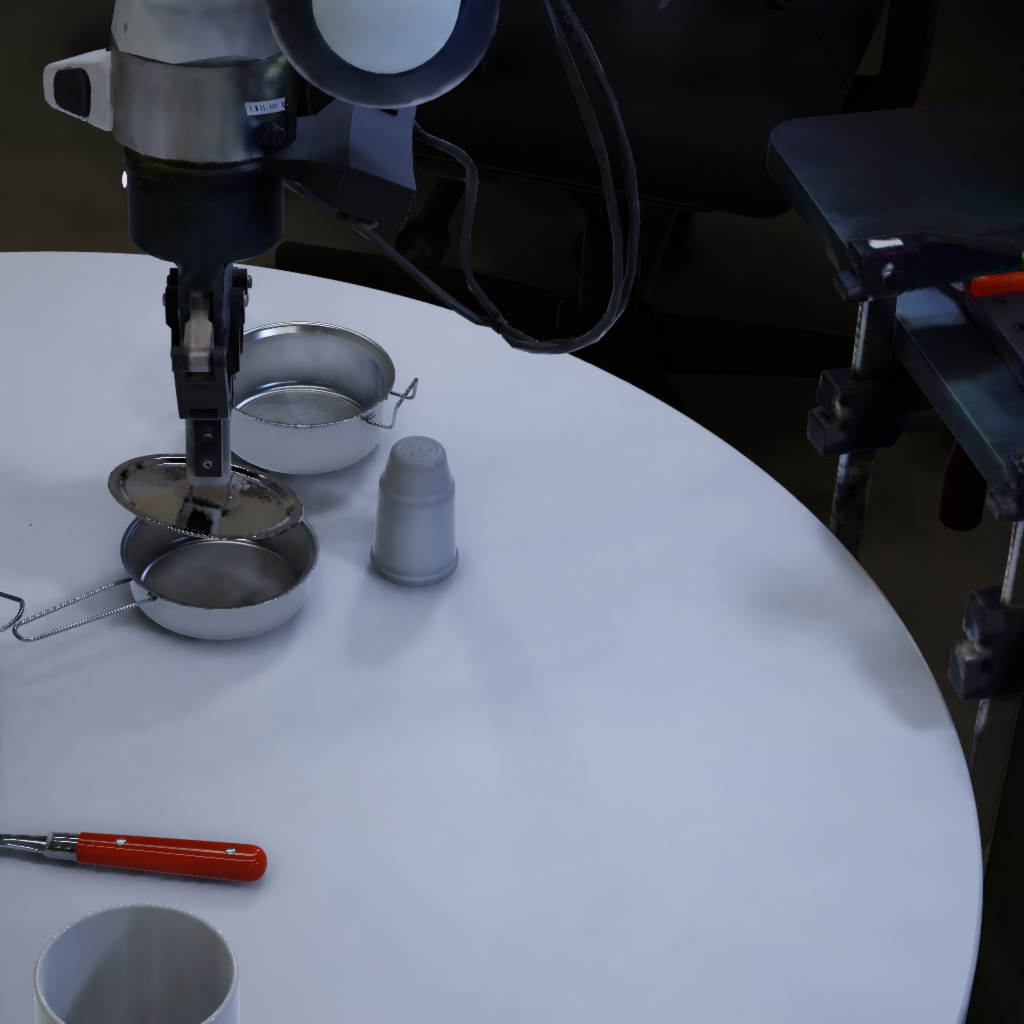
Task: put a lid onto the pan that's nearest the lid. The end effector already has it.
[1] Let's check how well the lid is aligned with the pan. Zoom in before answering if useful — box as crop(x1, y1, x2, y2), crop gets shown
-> crop(50, 380, 420, 750)
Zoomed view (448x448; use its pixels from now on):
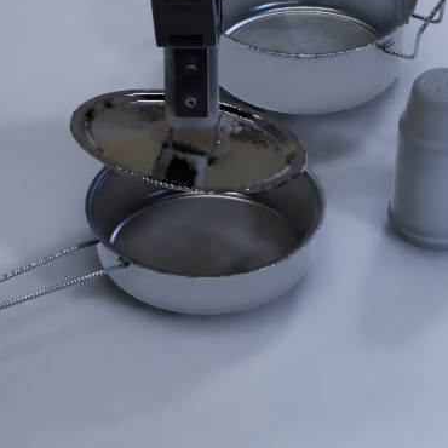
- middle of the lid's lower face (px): [190, 142]
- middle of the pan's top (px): [206, 203]
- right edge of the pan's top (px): [327, 202]
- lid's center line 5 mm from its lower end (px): [192, 131]
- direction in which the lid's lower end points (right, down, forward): [-0.19, 0.90, 0.39]
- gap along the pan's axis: 22 mm
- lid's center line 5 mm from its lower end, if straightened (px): [190, 132]
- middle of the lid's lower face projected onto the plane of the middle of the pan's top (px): [191, 184]
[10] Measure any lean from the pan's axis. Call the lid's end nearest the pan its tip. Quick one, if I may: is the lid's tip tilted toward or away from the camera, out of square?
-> Toward
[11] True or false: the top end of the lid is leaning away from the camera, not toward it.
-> True
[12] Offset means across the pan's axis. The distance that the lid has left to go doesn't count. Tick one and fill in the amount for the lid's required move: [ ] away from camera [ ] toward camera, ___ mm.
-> Toward camera, 13 mm
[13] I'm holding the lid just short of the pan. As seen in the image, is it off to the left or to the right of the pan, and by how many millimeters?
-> To the left, 6 mm
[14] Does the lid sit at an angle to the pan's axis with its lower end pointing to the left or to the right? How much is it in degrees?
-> left, 9°
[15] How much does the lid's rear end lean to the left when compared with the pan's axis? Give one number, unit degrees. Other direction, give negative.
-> -9
